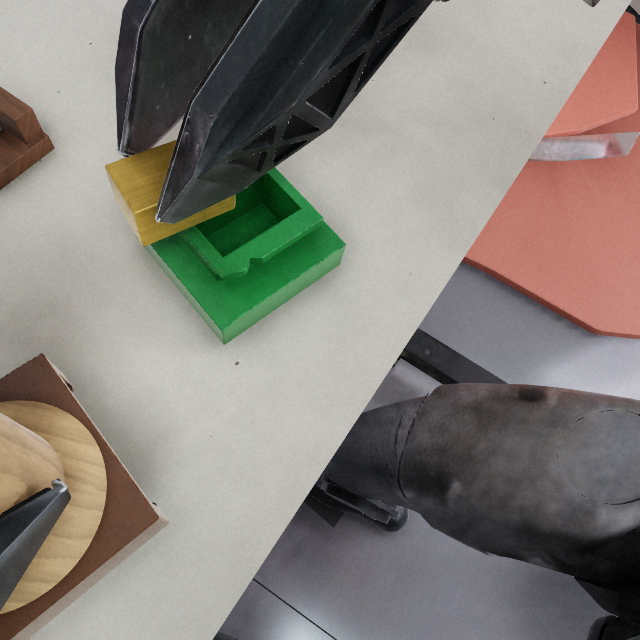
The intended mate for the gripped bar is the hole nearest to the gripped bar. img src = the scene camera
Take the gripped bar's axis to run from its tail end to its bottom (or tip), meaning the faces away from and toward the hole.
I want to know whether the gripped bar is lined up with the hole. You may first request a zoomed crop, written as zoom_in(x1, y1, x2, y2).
zoom_in(0, 60, 370, 430)
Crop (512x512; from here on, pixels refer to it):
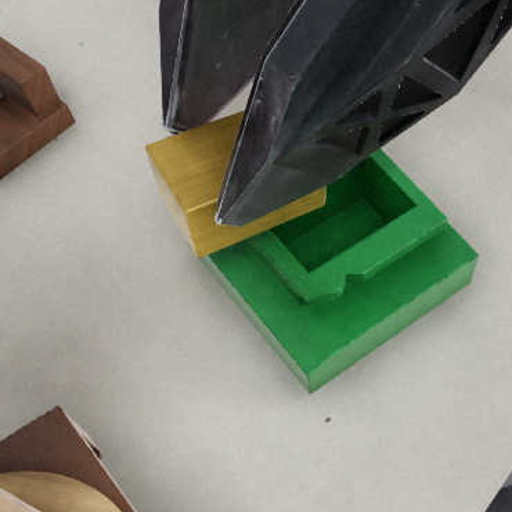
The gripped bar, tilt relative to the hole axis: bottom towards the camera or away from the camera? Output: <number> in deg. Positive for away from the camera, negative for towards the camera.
0
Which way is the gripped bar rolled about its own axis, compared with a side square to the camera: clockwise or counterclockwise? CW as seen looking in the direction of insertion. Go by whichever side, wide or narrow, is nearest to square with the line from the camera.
counterclockwise
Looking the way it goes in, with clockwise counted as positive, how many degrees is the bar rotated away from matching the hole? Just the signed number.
+8
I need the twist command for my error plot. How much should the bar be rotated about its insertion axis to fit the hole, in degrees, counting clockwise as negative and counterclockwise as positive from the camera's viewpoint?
8°
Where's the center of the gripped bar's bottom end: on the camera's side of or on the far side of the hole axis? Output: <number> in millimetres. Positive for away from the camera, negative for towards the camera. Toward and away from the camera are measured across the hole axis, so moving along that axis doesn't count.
-3
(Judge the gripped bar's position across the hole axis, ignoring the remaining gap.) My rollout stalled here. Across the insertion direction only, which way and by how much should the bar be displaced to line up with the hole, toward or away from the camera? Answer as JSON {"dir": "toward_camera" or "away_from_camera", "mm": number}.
{"dir": "away_from_camera", "mm": 3}
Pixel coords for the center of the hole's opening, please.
[338, 209]
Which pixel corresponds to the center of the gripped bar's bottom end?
[245, 201]
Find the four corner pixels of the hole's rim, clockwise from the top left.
[254, 212], [365, 149], [418, 205], [308, 274]
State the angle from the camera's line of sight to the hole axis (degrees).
36 deg
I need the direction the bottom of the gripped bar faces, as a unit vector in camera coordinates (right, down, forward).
[-0.15, 0.41, 0.90]
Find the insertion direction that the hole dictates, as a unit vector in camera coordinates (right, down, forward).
[-0.12, 0.42, 0.90]
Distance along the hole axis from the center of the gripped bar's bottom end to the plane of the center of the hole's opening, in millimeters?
8 mm
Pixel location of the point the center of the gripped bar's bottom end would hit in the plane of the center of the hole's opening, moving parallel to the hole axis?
[250, 226]
